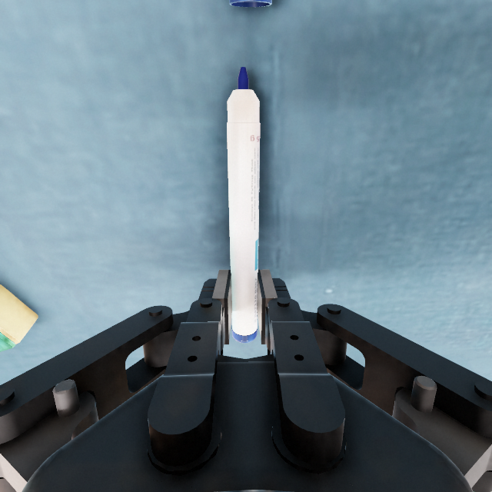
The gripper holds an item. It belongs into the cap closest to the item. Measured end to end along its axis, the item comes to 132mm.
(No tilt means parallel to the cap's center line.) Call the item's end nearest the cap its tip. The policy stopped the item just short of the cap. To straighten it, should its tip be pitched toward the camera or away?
Its tip should be pitched toward the camera.
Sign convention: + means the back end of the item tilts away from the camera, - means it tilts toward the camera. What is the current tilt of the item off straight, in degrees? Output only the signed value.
-10
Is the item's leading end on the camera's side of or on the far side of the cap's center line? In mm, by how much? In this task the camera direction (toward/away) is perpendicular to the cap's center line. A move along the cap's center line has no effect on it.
Unclear from this view: somewhere between 7 mm to the camera's side and 4 mm to the far side. A closer look or another angle would help.
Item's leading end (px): (243, 67)
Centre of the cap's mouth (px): (250, 4)
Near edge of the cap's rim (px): (250, 1)
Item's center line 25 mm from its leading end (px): (243, 135)
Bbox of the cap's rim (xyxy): [231, 1, 270, 7]
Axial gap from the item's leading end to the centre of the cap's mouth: 19 mm
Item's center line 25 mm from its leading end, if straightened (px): (243, 133)
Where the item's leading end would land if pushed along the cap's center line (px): (242, 5)
